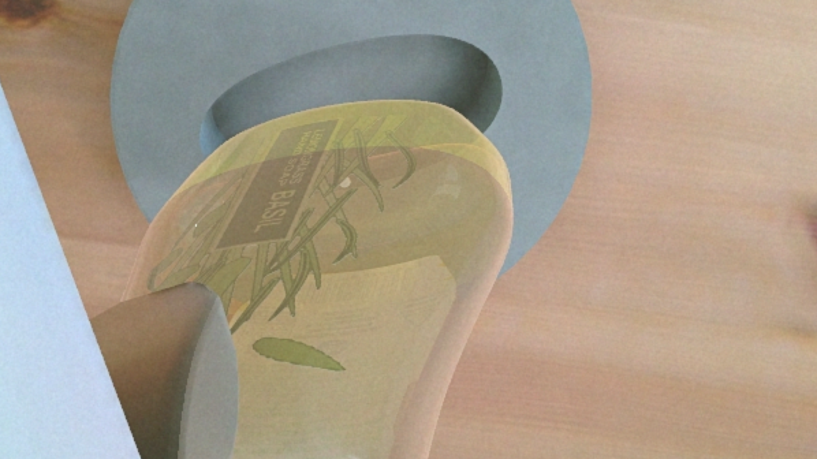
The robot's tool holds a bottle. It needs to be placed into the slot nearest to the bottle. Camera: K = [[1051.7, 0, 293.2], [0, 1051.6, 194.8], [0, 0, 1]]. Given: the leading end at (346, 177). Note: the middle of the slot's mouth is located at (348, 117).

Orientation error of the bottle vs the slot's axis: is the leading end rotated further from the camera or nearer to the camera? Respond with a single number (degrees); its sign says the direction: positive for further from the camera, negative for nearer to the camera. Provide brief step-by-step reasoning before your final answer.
Leading end at (346, 177)
50 mm back along its center line: (300, 286)
If it were straight, that would be at (348, 277)
The difference has a component of 10.5 px further from the camera
At about 4.8 px/mm, that's 10.5 / 4.8 = 2.2 mm
Its rear end leans asin(2.2 / 50) = 3° that way, so its leading end points nearer to the camera
Answer: -3
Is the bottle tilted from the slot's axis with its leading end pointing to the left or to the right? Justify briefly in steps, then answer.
Leading end at (346, 177)
50 mm back along its center line: (300, 286)
If it were straight, that would be at (348, 277)
The difference has a component of 48.1 px to the left
At about 5.39 px/mm, that's 48.1 / 5.39 = 8.9 mm
Its rear end leans asin(8.9 / 50) = 10° that way, so its leading end points to the right
Answer: right
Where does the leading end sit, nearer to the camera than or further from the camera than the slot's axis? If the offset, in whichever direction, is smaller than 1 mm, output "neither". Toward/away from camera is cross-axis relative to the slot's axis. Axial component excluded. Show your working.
Leading end at (346, 177), slot at (348, 117)
Gap along the axis ≈ 29.9 mm
Pushed straight in, it lands at (345, 134)
Its miss has a component of 16.6 px further from the camera
Scale that way ≈ 3.73 px/mm
Offset = 16.6 / 3.73 = 4.5 mm
Answer: further
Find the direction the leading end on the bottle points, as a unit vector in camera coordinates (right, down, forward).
[0.21, -0.42, 0.88]
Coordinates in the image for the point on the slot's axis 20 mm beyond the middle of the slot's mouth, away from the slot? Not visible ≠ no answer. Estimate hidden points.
(349, 144)
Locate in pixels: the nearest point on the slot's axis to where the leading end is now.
(350, 159)
